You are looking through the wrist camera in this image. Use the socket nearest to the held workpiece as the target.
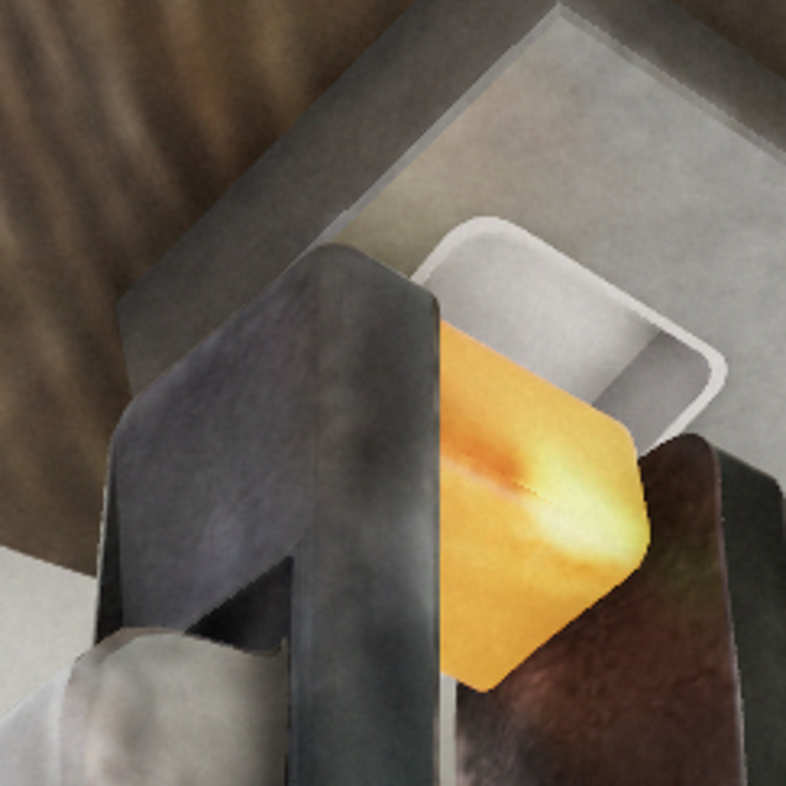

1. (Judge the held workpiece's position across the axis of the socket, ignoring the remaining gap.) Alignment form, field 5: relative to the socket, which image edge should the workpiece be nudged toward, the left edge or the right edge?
Right edge
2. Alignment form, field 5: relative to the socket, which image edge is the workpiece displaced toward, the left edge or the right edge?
Left edge
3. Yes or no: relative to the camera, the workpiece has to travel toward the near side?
No
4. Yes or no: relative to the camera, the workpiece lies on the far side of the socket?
No
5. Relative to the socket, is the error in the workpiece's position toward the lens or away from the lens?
Toward the lens
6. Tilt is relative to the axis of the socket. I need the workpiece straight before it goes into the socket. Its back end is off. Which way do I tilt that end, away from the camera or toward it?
Toward the camera.
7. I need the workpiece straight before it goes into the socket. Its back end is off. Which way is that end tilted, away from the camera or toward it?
Away from the camera.
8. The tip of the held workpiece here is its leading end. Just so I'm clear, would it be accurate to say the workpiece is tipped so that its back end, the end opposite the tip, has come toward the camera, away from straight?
No
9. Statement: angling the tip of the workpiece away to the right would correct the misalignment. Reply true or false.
false
